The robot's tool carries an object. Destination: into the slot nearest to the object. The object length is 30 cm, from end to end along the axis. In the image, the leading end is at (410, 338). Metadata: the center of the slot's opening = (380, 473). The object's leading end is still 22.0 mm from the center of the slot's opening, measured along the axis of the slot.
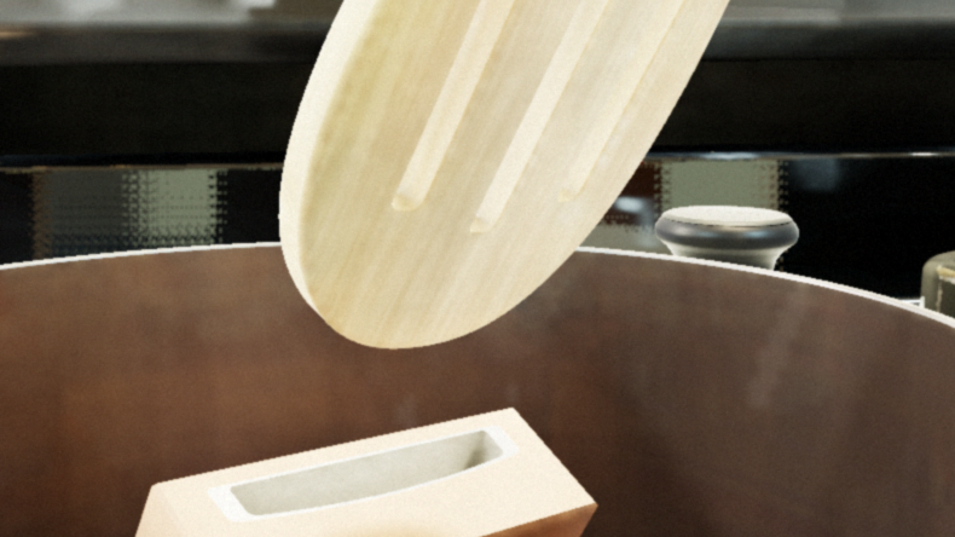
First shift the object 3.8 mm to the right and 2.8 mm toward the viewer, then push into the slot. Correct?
Yes. It's already straight, so go ahead.
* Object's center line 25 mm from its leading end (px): (475, 191)
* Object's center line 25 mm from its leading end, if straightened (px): (474, 190)
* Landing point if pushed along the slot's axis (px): (361, 451)
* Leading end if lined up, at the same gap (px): (431, 359)
